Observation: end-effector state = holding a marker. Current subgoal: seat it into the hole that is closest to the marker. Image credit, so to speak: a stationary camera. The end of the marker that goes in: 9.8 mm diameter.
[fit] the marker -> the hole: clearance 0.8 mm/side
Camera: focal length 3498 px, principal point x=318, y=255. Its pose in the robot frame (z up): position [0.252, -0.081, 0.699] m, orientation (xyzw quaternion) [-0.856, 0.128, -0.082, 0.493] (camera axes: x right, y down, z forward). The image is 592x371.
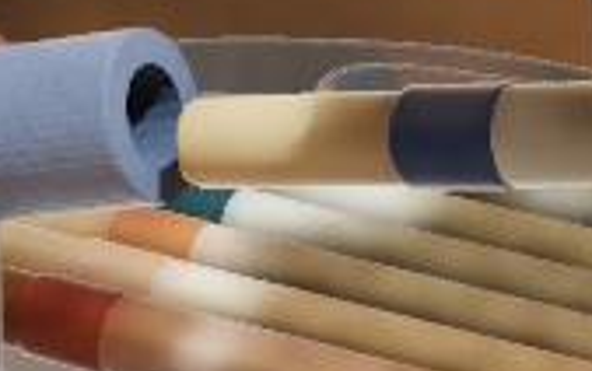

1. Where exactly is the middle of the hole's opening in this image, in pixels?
x=155, y=115
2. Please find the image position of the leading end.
x=194, y=142
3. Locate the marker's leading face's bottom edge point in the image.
x=197, y=188
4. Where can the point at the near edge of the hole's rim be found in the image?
x=126, y=118
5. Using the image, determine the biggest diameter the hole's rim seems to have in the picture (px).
105 px
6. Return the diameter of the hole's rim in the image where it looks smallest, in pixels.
56 px
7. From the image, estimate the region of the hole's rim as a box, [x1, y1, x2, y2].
[126, 63, 183, 167]
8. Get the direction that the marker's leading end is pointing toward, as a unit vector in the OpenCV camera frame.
[-0.88, 0.00, 0.48]
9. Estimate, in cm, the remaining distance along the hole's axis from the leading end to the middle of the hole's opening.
0.44 cm
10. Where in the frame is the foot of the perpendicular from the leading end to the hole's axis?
x=189, y=111
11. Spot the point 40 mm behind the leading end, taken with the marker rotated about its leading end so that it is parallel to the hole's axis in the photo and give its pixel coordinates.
x=526, y=103
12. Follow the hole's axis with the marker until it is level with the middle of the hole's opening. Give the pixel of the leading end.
x=160, y=147
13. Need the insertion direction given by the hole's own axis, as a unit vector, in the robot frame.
[-0.70, 0.63, -0.33]
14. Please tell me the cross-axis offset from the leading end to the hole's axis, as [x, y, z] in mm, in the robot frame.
[-0.2, 1.5, 3.2]
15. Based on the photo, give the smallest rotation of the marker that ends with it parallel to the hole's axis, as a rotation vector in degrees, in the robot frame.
[-3, -3, 1]
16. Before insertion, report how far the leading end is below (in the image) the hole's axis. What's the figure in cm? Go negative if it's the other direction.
0.35
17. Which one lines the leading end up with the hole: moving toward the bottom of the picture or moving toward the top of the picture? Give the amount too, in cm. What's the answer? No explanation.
up, 0.35 cm
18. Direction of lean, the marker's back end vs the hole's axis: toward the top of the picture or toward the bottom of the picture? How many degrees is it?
down, 5°
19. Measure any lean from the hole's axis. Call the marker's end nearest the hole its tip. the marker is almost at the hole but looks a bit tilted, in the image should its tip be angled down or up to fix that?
its tip should be angled down.
